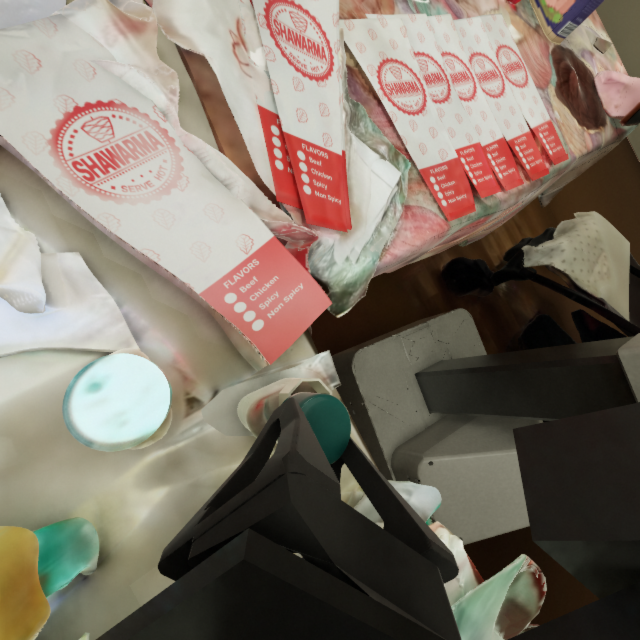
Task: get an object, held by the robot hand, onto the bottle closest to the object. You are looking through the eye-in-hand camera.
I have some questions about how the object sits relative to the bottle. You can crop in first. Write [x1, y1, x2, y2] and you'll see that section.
[220, 320, 410, 510]
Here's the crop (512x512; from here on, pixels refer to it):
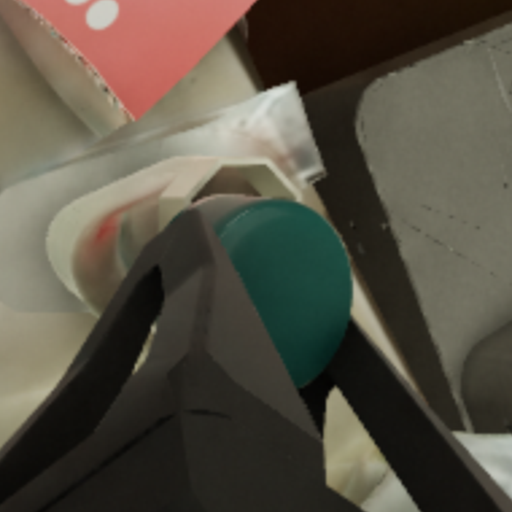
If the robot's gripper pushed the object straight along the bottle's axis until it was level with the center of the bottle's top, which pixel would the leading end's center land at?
[215, 280]
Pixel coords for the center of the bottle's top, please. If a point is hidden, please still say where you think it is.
[245, 223]
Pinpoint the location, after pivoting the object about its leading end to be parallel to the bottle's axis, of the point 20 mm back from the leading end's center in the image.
[263, 290]
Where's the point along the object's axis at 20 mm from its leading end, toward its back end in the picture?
[275, 296]
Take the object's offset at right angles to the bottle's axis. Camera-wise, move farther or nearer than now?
Farther
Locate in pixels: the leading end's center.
[223, 282]
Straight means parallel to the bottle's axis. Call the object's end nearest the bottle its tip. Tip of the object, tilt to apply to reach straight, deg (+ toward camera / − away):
-7°
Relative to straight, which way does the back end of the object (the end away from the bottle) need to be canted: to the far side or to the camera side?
Camera side
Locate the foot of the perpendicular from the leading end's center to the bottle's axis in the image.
[254, 223]
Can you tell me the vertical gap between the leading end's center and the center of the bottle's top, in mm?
5 mm
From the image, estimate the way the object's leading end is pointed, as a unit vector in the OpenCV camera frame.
[-0.52, 0.14, 0.84]
